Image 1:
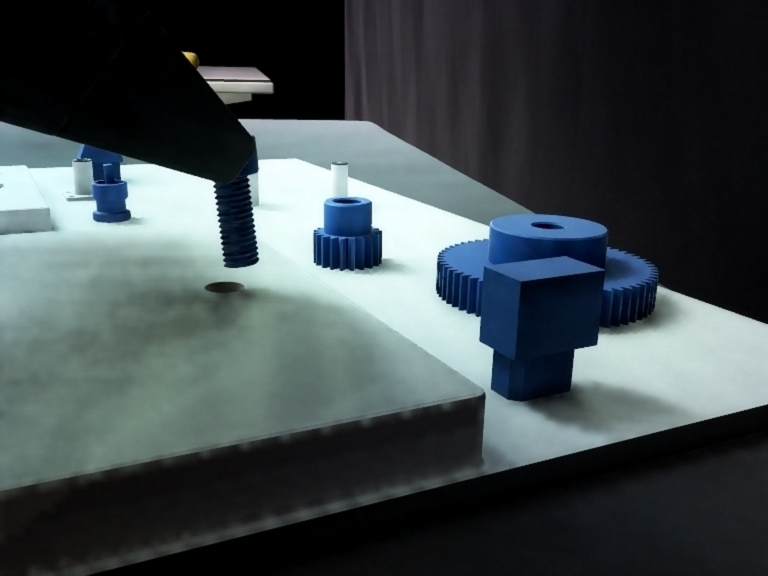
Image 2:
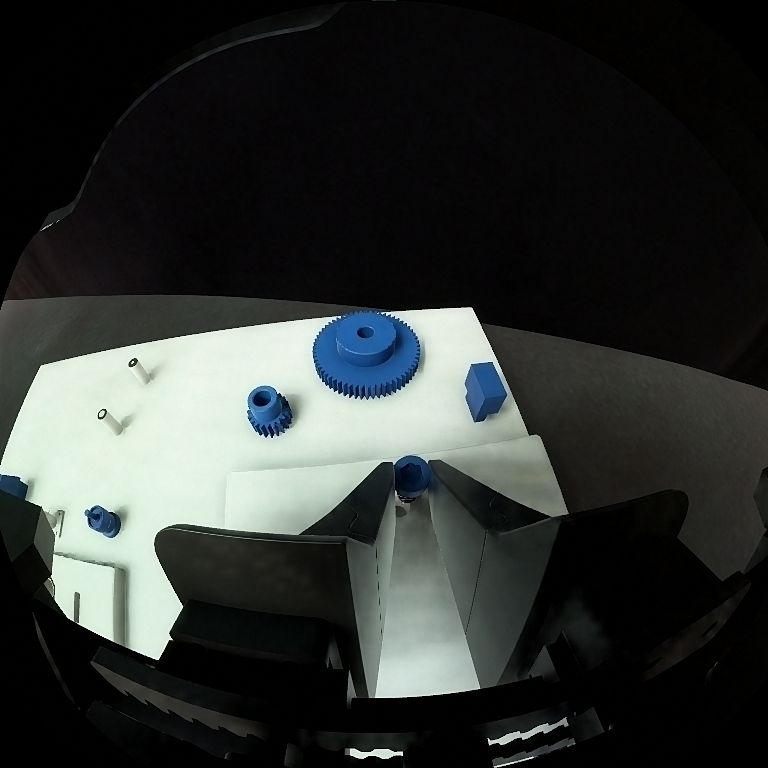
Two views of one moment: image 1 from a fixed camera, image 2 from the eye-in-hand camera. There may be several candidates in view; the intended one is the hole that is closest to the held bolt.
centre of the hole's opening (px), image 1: [224, 286]
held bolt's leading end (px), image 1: [241, 263]
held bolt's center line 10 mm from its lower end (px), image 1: [236, 220]
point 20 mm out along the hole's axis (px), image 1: [222, 201]
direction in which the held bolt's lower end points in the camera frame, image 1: [0.07, 0.96, 0.28]
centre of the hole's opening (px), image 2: [398, 506]
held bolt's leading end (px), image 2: [407, 493]
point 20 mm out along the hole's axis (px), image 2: [402, 490]
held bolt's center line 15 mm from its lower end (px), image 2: [409, 483]
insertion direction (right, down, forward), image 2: [-0.02, 0.61, 0.79]
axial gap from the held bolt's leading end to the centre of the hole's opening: 6.1 mm
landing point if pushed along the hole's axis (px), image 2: [405, 498]
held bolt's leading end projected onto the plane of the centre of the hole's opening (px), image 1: [242, 289]

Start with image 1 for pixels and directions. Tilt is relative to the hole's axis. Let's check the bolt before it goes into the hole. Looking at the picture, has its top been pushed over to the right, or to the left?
Left

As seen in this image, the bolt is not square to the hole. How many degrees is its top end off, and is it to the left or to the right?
6 degrees, to the left

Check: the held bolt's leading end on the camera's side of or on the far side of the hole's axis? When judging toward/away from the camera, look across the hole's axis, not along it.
camera's side
